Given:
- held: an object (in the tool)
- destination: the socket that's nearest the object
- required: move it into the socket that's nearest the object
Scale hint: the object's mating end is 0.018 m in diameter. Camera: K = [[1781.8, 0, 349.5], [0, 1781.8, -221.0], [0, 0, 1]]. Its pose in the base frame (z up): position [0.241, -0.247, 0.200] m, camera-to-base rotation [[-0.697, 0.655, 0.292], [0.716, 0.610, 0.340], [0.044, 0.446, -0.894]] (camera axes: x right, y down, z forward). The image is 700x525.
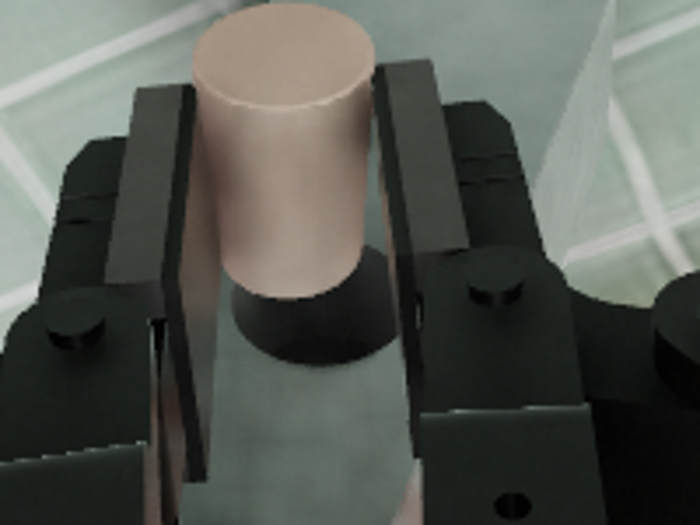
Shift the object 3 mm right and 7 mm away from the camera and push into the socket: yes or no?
Yes. It's already straight, so go ahead.
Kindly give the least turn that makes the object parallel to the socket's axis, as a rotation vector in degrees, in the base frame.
[1, -1, 0]
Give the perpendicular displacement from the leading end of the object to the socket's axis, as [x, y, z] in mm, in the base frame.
[-2.4, 2.4, -7.1]
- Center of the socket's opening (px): [321, 299]
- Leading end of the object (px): [290, 249]
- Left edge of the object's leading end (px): [218, 252]
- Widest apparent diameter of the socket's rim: 181 px
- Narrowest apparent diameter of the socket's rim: 128 px
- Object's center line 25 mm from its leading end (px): [283, 67]
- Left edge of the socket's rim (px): [230, 302]
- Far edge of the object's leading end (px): [289, 201]
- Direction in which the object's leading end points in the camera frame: [0.01, 0.89, 0.46]
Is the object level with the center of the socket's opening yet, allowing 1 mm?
No
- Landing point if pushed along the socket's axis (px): [293, 343]
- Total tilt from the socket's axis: 1.0°
